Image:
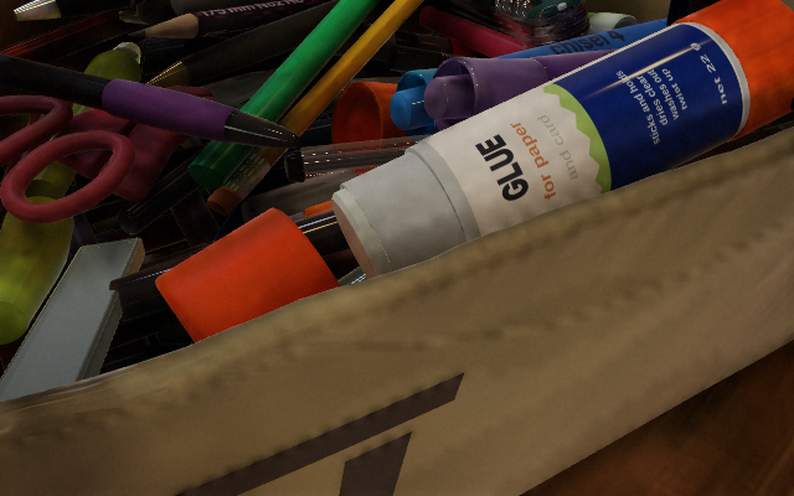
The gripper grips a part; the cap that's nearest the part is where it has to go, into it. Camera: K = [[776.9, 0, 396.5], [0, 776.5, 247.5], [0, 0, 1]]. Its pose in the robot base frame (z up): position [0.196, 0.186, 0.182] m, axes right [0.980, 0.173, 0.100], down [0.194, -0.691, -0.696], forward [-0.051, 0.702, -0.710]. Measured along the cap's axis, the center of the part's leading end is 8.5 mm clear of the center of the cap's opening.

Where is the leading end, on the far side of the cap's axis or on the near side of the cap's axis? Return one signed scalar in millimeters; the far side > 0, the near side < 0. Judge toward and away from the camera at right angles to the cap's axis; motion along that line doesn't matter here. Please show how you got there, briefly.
Leading end at [355, 248], cap at [314, 268]
Gap along the axis ≈ 8.5 mm
Pushed straight in, it lands at [318, 273]
Its miss has a component of 0.8 px to the near side
Scale that way ≈ 0.87 px/mm
Offset = 0.8 / 0.87 = 0.9 mm
So: -0.9

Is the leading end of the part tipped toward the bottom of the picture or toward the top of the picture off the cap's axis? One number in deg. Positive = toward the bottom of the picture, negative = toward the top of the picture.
-7

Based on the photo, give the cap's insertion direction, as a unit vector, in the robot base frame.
[-0.66, -0.70, -0.28]

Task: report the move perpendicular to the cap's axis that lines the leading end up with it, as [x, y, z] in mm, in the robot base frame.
[-1.1, 1.0, 0.0]

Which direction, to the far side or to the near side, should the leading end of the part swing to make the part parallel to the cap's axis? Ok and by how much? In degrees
6° to the near side
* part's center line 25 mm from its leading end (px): [469, 189]
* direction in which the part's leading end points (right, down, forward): [-0.87, 0.46, -0.16]
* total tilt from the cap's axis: 9°
